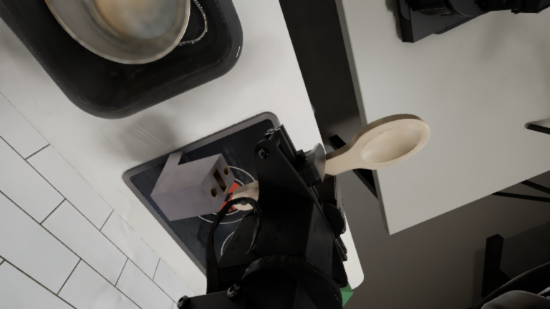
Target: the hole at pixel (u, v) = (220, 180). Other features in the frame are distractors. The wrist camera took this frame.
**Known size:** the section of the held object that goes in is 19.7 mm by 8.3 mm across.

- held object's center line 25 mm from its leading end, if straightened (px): [260, 197]

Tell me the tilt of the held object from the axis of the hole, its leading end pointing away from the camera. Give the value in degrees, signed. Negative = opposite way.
-1

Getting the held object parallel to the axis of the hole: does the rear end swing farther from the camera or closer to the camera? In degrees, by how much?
1 deg closer

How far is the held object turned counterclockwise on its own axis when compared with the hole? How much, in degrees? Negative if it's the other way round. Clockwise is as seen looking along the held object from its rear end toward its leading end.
4
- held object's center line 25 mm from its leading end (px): [259, 192]
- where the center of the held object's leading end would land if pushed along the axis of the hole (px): [220, 205]
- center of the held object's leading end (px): [233, 202]
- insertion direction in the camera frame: [-0.92, 0.23, 0.32]

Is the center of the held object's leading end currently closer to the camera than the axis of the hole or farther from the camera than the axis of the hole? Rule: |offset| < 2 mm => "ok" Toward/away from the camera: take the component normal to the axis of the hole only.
closer

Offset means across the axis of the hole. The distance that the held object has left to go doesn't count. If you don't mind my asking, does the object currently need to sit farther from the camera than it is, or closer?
farther
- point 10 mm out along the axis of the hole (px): [230, 178]

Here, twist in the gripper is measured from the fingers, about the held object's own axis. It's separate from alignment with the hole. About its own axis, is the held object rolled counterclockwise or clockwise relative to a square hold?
counterclockwise
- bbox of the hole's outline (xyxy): [213, 168, 227, 192]
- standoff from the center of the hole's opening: 13 mm

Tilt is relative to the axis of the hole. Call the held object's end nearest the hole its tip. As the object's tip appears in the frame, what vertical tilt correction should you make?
Tip tilted up

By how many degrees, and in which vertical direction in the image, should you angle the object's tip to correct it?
9° up
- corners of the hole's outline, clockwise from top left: [216, 168], [227, 186], [223, 192], [213, 174]
